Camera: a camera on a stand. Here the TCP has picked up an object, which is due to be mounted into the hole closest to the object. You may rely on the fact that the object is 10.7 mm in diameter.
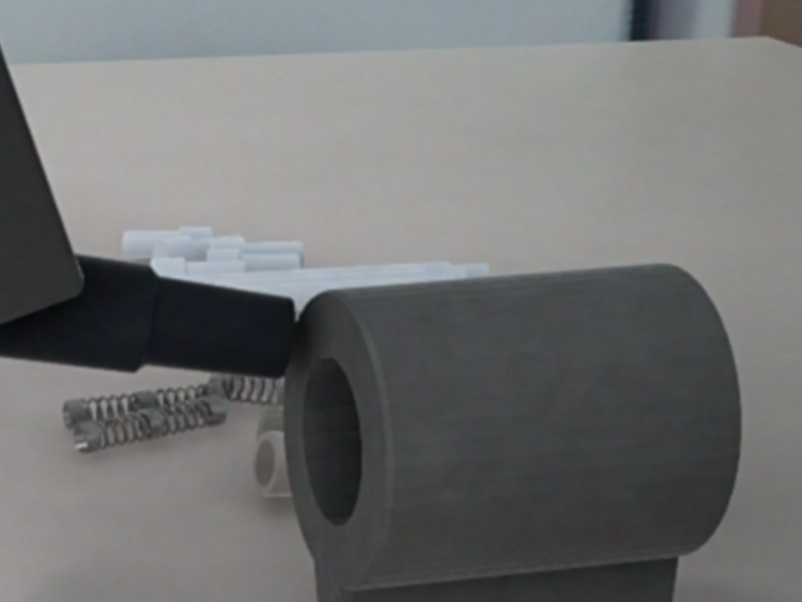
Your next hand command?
Swing the object's tail end 12° down in the image and 3° towards the camera, pivoting on its leading end. Shift the object 10.1 mm down in the image and 5.1 mm towards the camera. Then push it straight in.
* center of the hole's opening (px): [331, 441]
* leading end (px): [283, 338]
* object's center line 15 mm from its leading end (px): [130, 317]
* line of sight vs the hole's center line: 70°
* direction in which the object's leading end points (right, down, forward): [0.99, 0.12, 0.11]
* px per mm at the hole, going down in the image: 10.6
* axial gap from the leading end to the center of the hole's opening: 2.2 mm
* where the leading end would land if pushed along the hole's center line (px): [305, 336]
